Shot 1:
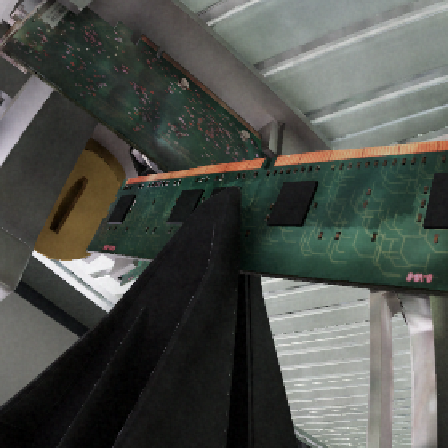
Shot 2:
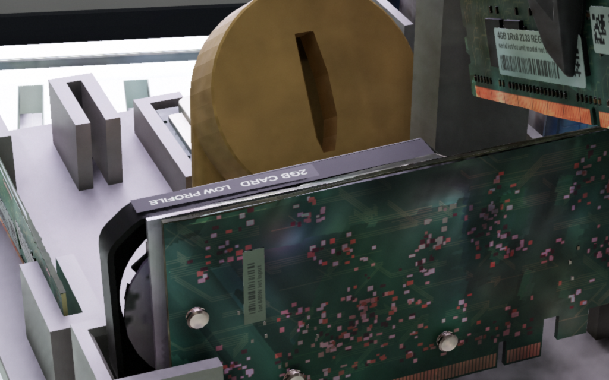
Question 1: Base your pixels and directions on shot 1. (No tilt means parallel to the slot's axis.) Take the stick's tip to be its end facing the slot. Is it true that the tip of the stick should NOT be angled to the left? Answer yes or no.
yes

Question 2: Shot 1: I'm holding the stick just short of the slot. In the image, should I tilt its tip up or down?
Up

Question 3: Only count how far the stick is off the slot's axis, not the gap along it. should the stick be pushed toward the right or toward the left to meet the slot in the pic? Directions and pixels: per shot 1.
toward the right
